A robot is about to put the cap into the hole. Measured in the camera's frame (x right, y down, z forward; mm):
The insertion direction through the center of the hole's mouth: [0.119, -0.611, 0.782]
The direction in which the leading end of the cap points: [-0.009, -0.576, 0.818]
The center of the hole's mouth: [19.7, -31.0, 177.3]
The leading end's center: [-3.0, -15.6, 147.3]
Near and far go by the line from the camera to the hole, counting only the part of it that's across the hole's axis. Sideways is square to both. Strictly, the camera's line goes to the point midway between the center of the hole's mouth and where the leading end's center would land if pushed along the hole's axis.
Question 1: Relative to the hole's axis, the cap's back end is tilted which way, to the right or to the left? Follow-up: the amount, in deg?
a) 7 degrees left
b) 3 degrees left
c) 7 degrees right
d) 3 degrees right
c

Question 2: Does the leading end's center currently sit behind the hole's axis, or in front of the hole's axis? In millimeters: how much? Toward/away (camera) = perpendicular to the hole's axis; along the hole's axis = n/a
In front, 4.3 mm

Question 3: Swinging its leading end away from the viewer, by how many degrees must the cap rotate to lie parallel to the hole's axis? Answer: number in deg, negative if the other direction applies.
-4

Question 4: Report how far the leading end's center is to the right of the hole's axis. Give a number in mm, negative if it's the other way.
-19.2
